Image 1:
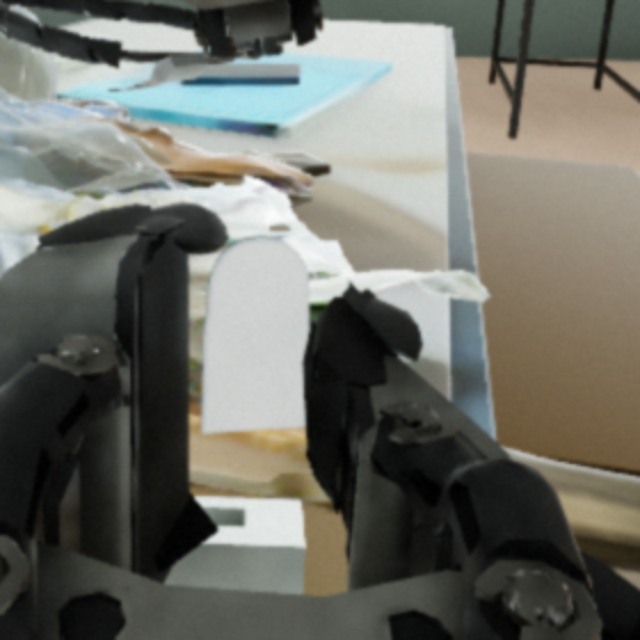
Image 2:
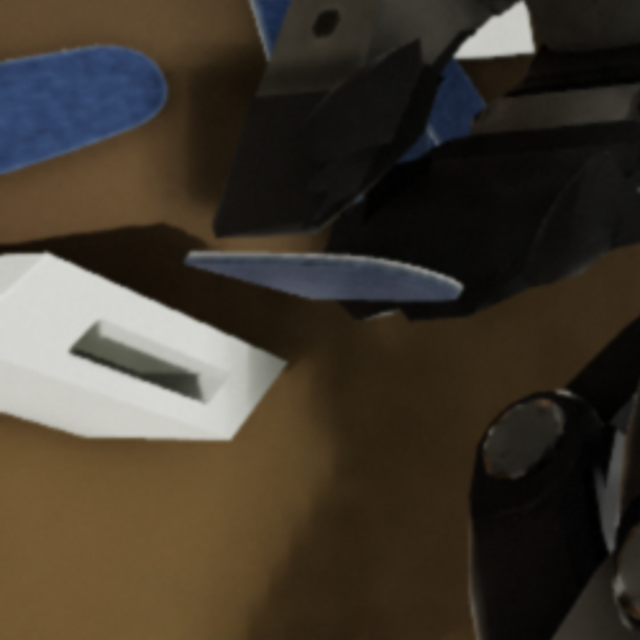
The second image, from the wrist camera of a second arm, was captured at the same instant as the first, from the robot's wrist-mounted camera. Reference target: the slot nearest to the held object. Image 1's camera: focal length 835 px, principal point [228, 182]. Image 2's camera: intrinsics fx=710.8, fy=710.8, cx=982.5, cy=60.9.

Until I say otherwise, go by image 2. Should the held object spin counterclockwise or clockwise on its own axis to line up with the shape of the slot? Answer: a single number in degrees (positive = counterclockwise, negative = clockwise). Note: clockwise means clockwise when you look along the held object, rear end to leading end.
-11
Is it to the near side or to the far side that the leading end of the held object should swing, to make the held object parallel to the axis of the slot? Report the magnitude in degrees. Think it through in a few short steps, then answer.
Leading end at [253, 276]
30 mm back along its center line: [401, 279]
If it were straight, that would be at [408, 271]
The difference has a component of 4.5 px to the near side
At about 6.35 px/mm, that's 4.5 / 6.35 = 0.7 mm
Its rear end leans asin(0.7 / 30) = 1° that way, so its leading end points to the far side
So: 1° to the near side
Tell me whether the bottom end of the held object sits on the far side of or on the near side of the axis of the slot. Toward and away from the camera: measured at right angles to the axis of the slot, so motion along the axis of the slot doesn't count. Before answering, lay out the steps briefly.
Image 2: leading end at [253, 276], slot at [155, 363]
Image 1: leading end at [253, 428], slot at [188, 515]
Let g be the gap along the axis, d the offset away from image 2's camera, and s the offset downward in image 2
s ≈ -13.3 mm
In image 2 it looks 6.7 mm out along the axis: 0.52 g + 0.85 d + 0.06 s = 6.7
In image 1 it looks 14.7 mm out along the axis: 0.78 g - 0.23 d + 0.58 s = 14.7
Solving: g = 26.5 mm, d = -7.4 mm
So: near side
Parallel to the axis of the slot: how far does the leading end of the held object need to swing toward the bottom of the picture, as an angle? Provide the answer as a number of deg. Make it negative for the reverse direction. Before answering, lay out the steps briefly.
Leading end at [253, 276]
30 mm back along its center line: [401, 279]
If it were straight, that would be at [408, 271]
The difference has a component of 8.4 px toward the bottom of the picture
At about 7.1 px/mm, that's 8.4 / 7.1 = 1.2 mm
Its rear end leans asin(1.2 / 30) = 2° that way, so its leading end points toward the top of the picture
So: 2
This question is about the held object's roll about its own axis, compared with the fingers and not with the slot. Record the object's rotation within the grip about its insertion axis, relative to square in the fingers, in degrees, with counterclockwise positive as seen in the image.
+11°
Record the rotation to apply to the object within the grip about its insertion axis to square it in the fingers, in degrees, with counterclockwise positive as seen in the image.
-11°
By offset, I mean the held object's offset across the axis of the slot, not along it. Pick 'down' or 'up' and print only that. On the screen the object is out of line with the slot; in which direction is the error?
up
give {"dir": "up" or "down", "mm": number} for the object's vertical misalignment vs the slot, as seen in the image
{"dir": "up", "mm": 13.3}
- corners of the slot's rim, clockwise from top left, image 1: [133, 504], [246, 508], [245, 527], [130, 522]
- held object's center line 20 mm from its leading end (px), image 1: [257, 328]
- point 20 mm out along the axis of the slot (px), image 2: [247, 363]
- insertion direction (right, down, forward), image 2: [-0.98, 0.08, 0.19]
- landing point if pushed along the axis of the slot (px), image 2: [127, 280]
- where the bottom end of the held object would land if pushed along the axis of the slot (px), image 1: [249, 548]
